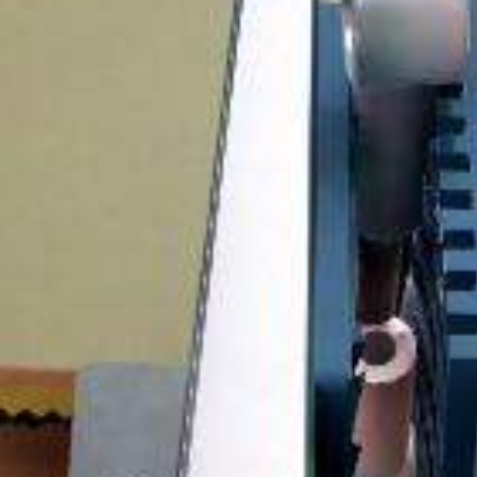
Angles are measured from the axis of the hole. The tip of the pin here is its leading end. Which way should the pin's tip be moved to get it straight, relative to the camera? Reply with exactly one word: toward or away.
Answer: away

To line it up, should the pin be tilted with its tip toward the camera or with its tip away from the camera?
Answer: Tilt it 2° with its tip away from the camera.

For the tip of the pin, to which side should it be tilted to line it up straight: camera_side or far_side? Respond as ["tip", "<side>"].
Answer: ["tip", "far_side"]

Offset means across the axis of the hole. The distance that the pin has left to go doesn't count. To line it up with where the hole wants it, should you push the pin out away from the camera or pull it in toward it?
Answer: Push out
